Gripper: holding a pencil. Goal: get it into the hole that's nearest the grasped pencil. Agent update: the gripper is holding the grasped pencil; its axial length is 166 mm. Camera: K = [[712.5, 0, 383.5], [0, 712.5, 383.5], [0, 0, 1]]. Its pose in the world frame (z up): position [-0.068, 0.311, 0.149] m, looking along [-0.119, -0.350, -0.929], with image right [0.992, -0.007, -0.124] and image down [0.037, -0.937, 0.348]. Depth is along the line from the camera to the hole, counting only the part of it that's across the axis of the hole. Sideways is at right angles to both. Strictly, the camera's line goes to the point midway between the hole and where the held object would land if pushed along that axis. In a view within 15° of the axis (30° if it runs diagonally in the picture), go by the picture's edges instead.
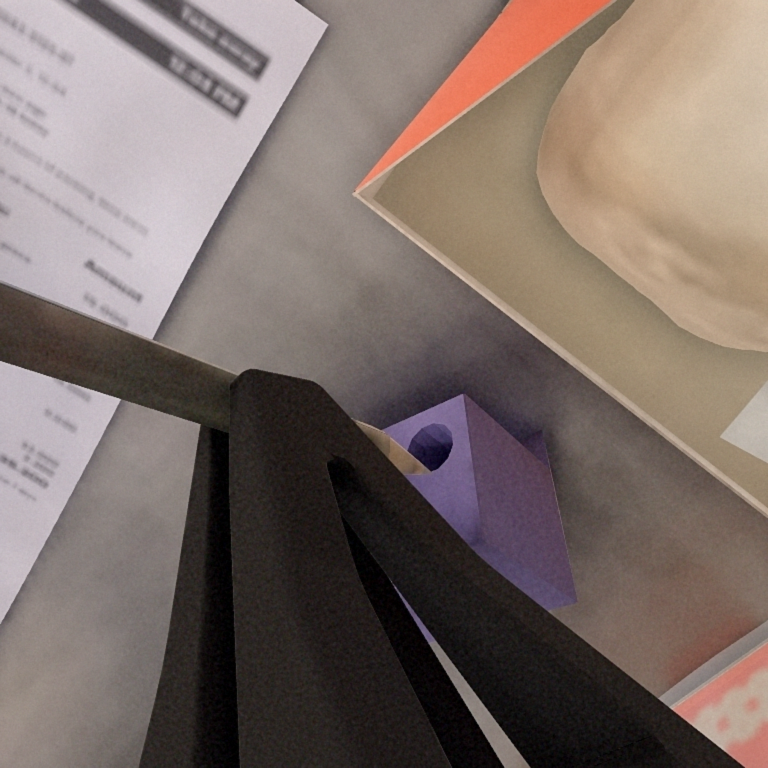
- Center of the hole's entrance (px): (429,448)
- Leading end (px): (433,474)
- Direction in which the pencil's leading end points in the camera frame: [0.65, 0.30, 0.69]
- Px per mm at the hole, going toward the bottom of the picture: 5.2
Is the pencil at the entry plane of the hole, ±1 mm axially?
No
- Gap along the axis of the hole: 6.0 mm
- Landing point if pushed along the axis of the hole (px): (452,487)
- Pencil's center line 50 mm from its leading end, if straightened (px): (221,322)
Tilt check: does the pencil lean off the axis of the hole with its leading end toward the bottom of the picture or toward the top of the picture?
Up
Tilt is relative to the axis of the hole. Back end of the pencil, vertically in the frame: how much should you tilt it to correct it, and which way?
10°, up
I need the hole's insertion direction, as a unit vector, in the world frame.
[0.53, -0.68, -0.51]
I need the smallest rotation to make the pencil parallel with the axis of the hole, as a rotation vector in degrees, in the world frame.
[-8, -2, -6]
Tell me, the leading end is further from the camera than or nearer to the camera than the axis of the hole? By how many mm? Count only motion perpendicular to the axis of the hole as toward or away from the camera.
Nearer, 10.2 mm
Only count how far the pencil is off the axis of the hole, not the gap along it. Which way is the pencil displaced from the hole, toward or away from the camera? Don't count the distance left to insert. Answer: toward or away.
toward
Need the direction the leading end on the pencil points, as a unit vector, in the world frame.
[0.58, -0.53, -0.62]
